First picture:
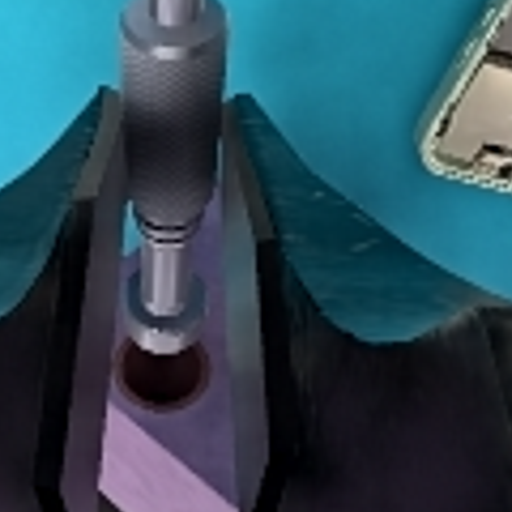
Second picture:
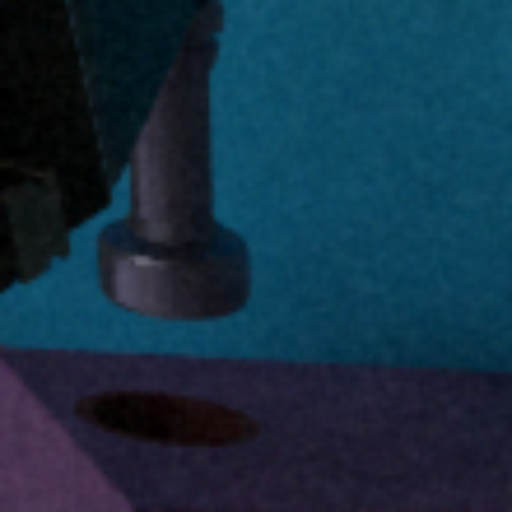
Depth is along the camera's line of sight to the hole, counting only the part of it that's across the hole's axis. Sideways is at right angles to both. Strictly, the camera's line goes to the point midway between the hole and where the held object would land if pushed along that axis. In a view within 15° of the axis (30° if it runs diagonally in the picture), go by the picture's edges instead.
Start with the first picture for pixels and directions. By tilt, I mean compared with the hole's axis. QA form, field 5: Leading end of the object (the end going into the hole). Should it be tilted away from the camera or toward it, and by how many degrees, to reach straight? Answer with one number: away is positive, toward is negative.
-9°
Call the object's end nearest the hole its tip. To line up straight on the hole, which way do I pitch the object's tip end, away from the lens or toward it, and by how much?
Toward the lens, 9°
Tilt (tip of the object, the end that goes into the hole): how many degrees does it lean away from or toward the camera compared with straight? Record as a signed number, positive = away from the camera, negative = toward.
9°
